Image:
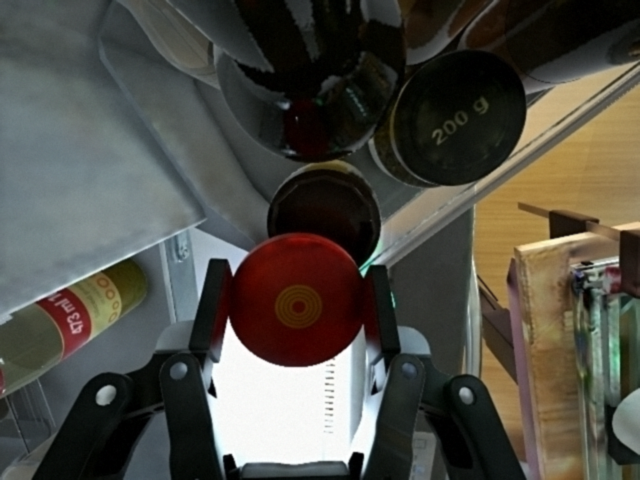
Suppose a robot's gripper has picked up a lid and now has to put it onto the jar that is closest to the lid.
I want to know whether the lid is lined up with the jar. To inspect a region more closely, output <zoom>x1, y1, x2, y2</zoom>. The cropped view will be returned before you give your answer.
<zoom>180, 130, 470, 420</zoom>
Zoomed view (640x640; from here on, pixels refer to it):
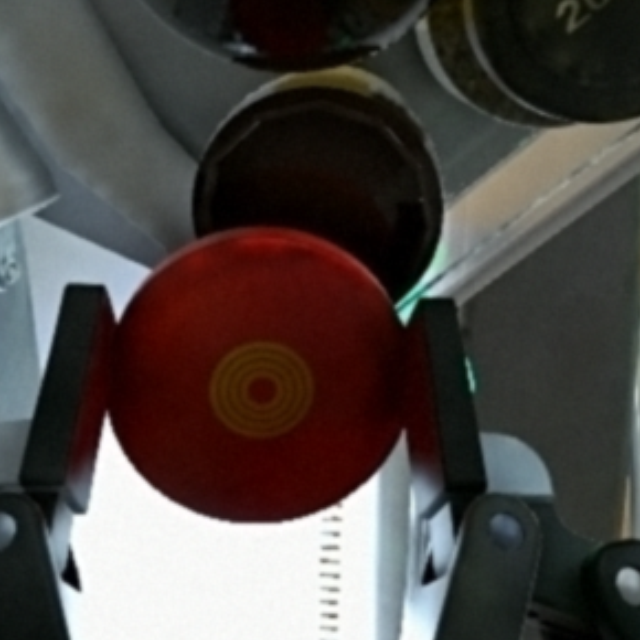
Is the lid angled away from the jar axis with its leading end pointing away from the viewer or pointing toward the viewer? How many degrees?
away, 7°
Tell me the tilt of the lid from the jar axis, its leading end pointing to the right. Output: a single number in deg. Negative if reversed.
-8
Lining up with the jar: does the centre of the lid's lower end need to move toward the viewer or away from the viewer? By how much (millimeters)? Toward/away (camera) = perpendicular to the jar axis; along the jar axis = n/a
toward, 28.9 mm
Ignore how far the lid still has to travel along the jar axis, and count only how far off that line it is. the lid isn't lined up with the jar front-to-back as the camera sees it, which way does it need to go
forward, toward the camera
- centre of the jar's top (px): [313, 222]
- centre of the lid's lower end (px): [261, 368]
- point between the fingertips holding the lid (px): [265, 291]
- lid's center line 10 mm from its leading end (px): [261, 388]
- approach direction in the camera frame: [0.09, -0.28, 0.96]
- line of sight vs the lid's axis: 23°
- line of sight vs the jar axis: 15°
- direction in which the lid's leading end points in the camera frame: [-0.08, -0.21, 0.97]
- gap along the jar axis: 23.5 mm
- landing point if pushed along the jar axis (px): [276, 325]
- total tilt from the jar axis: 11°
